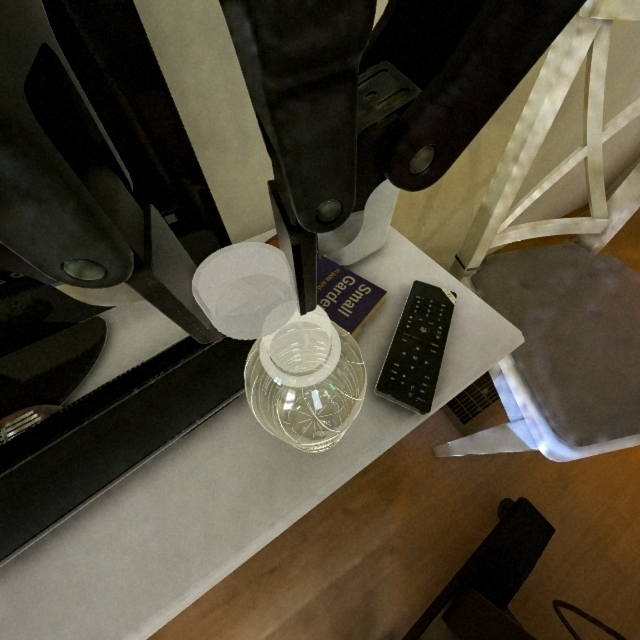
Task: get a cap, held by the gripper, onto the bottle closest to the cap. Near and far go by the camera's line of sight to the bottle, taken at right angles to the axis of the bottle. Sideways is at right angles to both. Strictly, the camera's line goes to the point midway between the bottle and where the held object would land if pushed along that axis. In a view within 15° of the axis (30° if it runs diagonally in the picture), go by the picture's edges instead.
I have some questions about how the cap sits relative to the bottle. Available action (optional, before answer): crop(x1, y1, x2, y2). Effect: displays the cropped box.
crop(110, 170, 380, 440)
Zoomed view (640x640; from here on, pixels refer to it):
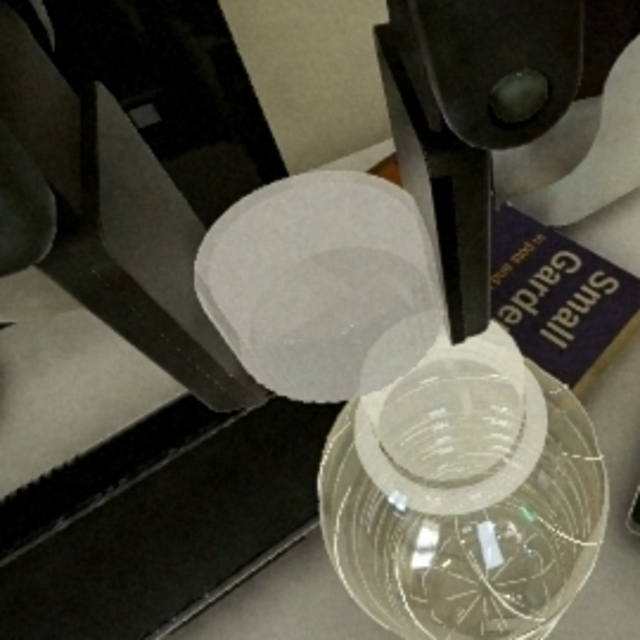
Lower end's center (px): (341, 312)
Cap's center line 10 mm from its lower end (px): (321, 263)
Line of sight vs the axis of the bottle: 30 degrees
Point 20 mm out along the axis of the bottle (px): (424, 288)
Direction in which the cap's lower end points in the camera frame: [0.03, 0.55, 0.83]
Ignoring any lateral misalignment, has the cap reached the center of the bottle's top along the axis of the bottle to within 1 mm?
No
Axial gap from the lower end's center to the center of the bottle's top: 7 mm
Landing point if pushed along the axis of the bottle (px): (353, 339)
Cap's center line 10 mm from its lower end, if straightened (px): (321, 265)
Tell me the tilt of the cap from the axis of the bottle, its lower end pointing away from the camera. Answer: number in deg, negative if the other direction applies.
-2
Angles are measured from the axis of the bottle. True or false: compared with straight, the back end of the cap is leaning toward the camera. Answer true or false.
false
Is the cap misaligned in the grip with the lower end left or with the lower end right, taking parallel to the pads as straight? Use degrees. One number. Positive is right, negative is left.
0
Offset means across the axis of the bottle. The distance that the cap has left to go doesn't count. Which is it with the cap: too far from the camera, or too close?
Too far from the camera, 11 mm.
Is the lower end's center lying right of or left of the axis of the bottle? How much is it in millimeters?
Left, 11 mm
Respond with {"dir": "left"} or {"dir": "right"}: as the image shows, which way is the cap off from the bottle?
{"dir": "left"}
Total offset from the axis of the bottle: 15 mm
